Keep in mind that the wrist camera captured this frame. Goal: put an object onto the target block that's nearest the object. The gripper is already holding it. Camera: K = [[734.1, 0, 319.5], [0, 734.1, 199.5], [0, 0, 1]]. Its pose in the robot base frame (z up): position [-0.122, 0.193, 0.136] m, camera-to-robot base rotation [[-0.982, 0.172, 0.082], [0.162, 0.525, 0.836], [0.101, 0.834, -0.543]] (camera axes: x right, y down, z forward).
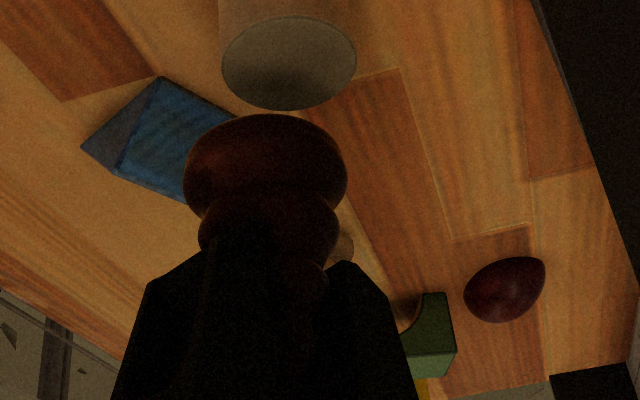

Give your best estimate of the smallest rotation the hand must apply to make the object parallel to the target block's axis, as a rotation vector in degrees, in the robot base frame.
[0, 0, 0]
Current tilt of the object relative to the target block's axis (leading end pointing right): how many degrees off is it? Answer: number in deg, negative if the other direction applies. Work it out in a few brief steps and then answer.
Leading end at (263, 154)
30 mm back along its center line: (273, 283)
If it were straight, that would be at (273, 282)
The difference has a component of 0.2 px left
At about 5.36 px/mm, that's 0.2 / 5.36 = 0.0 mm
Its tail end leans asin(0.0 / 30) = 0° that way
Answer: 0
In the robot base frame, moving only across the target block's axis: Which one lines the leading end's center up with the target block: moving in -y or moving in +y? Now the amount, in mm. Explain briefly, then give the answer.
Move right ≈ 7.0 mm, along [-0.99, 0.15, 0.00]
Move away from the camera ≈ -10.4 mm, along [0.15, 0.99, 0.00]
y: 7.0 × 0.15 + -10.4 × 0.99 = -9.2 mm
Answer: -y, 9.2 mm
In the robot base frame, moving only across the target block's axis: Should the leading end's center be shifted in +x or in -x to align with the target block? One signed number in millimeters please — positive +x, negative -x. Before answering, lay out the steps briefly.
Move right ≈ 7.0 mm, along [-0.99, 0.15, 0.00]
Move away from the camera ≈ -10.4 mm, along [0.15, 0.99, 0.00]
x: 7.0 × -0.99 + -10.4 × 0.15 = -8.5 mm
Answer: -8.5
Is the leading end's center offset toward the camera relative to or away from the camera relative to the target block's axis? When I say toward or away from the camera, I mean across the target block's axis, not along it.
Away
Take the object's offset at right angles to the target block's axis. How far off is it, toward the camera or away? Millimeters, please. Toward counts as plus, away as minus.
-10.4 mm
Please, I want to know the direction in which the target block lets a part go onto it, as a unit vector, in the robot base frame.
[0.00, 0.00, -1.00]
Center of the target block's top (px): (289, 68)
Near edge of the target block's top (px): (286, 16)
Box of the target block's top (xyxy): [220, 17, 357, 113]
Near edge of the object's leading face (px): (258, 107)
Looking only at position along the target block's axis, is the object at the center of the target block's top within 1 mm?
No
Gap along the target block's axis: 13.7 mm
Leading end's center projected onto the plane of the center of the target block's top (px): (260, 104)
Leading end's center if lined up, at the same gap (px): (295, 120)
